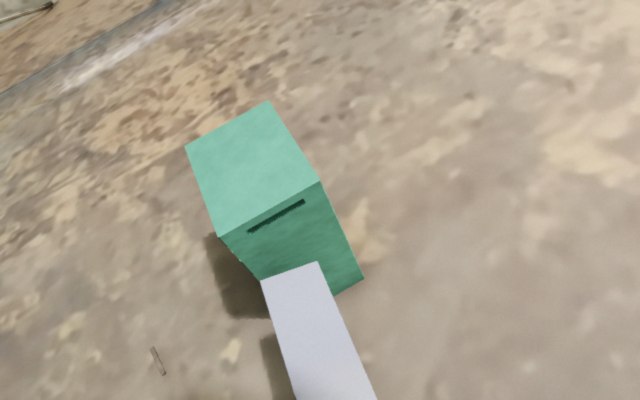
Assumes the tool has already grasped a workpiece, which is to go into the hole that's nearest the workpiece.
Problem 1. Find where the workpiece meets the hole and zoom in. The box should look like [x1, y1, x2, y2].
[160, 170, 390, 400]
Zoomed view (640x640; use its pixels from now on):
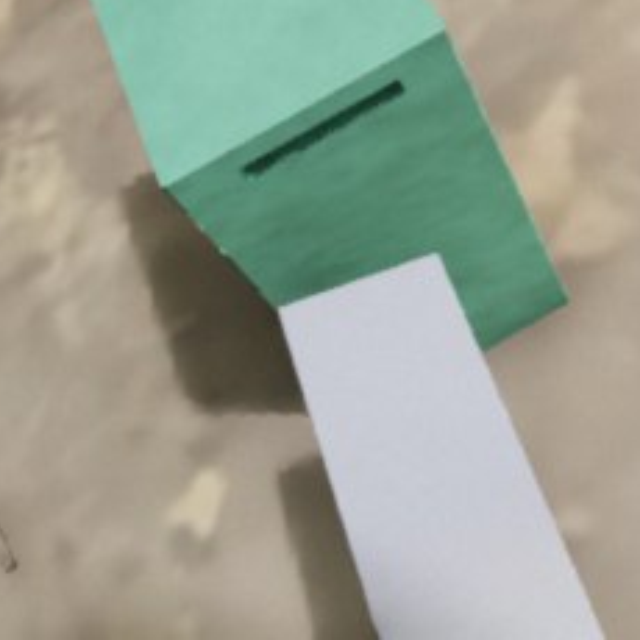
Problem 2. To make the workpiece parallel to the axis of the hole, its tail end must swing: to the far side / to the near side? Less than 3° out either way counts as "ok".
ok
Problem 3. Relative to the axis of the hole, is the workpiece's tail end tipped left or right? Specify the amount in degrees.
4.4° left
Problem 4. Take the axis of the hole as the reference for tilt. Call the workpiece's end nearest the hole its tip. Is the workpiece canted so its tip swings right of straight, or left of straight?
Right
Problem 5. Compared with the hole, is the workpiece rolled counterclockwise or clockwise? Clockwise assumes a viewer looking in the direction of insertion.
clockwise
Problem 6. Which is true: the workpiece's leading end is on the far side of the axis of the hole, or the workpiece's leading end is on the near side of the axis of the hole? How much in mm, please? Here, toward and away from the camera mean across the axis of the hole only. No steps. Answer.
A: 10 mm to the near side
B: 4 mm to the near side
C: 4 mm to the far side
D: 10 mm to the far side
D
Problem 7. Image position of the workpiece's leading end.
(358, 282)
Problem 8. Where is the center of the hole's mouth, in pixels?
(322, 130)
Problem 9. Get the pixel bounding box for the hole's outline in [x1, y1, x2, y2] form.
[237, 78, 405, 182]
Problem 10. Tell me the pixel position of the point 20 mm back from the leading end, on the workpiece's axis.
(413, 430)
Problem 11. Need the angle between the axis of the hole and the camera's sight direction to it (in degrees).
50.6
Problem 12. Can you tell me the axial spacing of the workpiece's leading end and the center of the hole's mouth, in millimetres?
14
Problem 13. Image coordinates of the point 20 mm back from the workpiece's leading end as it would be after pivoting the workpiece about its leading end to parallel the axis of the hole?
(427, 426)
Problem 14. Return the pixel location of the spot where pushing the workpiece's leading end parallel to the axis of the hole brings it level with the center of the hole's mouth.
(316, 193)
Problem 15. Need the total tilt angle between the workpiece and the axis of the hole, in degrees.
4.8
